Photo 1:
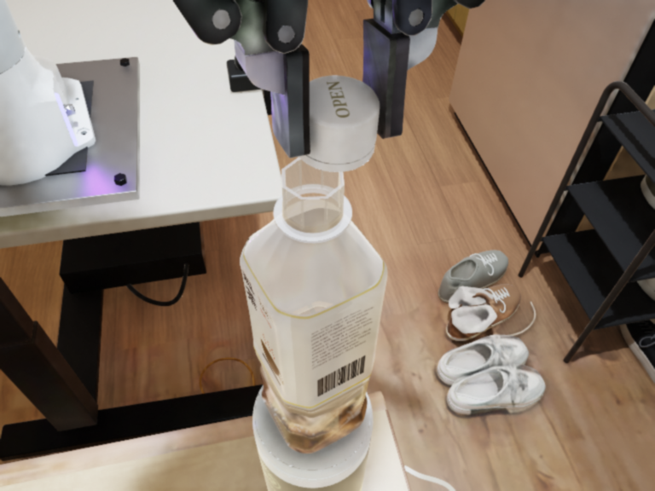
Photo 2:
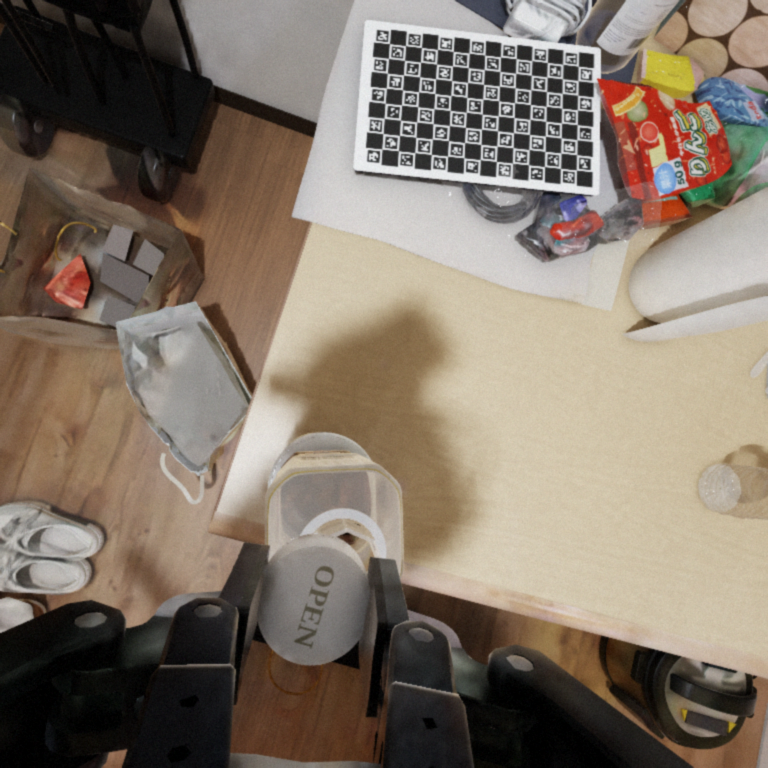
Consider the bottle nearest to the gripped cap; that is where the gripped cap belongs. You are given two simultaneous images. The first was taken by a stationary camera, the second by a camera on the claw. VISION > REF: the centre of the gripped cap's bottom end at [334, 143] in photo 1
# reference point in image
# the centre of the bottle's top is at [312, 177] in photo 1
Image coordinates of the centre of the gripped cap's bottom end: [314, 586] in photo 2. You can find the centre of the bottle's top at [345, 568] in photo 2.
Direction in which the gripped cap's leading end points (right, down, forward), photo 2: [-0.13, 0.15, 0.98]
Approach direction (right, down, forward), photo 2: [-0.15, 0.09, 0.98]
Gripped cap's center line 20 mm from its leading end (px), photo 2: [314, 605]
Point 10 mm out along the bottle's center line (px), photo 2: [347, 577]
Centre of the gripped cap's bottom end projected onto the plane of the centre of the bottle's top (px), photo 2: [314, 575]
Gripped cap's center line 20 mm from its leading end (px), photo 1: [338, 101]
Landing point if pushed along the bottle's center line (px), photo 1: [333, 166]
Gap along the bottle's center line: 11.5 mm
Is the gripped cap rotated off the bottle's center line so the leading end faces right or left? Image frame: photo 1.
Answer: Left
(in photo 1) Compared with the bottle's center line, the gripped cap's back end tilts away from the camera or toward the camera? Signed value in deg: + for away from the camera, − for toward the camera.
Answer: -3
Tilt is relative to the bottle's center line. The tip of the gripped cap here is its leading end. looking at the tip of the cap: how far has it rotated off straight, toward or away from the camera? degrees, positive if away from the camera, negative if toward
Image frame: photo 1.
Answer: +3°
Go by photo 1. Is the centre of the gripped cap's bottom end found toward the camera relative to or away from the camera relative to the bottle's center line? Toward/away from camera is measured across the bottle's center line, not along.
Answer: Away
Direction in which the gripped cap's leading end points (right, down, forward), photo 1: [-0.06, 0.60, 0.79]
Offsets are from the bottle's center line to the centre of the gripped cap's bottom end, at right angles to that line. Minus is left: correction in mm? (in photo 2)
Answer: 10.2 mm
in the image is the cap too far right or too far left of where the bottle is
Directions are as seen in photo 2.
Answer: too far left
